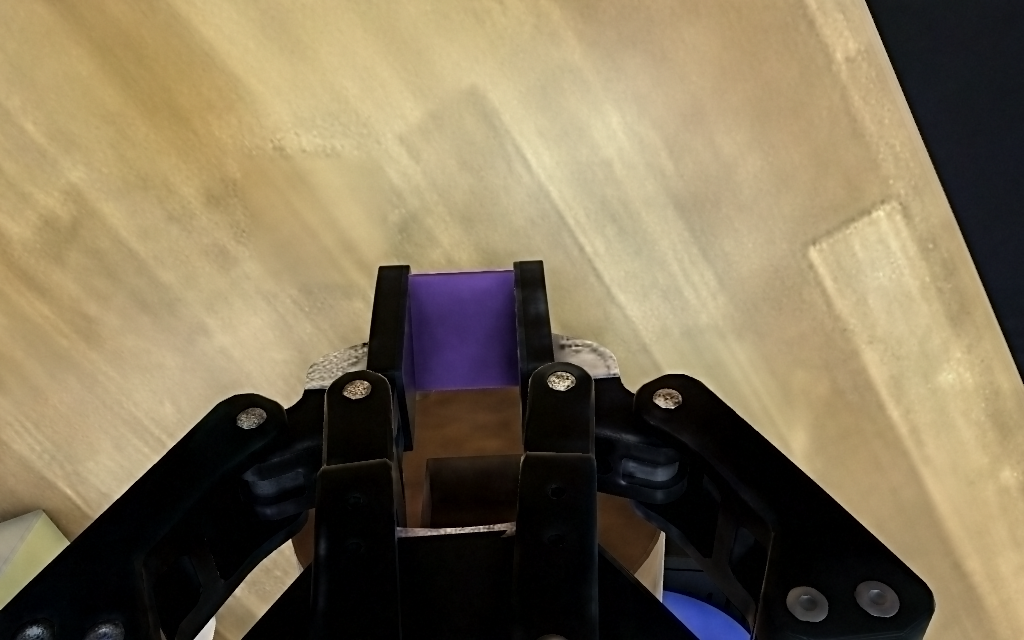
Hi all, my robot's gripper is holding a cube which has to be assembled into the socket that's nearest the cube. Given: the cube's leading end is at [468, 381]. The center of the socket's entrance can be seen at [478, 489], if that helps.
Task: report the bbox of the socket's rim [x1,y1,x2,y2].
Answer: [419, 453, 535, 530]
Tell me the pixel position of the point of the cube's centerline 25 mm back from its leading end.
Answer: [463, 273]
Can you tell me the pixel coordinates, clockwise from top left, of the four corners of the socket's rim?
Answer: [426, 458], [531, 453], [535, 524], [419, 530]
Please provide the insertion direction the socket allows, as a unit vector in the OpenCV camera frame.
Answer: [0.04, 0.88, 0.48]
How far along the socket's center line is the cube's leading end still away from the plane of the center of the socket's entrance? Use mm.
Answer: 32.1 mm
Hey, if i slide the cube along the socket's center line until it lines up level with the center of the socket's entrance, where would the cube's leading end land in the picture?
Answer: [477, 490]
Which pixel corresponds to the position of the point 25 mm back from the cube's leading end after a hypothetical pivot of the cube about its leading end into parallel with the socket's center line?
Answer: [461, 285]
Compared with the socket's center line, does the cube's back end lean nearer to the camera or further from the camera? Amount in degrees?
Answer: further, 25 degrees
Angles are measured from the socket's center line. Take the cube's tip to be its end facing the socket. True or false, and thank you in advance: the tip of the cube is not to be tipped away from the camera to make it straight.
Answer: False
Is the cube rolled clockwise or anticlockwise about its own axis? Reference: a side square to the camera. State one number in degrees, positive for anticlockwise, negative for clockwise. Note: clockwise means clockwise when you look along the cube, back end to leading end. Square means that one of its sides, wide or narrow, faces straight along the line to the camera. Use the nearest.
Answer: -1
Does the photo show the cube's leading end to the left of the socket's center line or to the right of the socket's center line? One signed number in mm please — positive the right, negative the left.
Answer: -0.2
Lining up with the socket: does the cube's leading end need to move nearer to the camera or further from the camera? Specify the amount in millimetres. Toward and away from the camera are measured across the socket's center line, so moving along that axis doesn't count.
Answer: further, 0.2 mm
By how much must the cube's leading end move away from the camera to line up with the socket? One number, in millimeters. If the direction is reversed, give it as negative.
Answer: 0.2
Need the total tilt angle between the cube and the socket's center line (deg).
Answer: 25 degrees
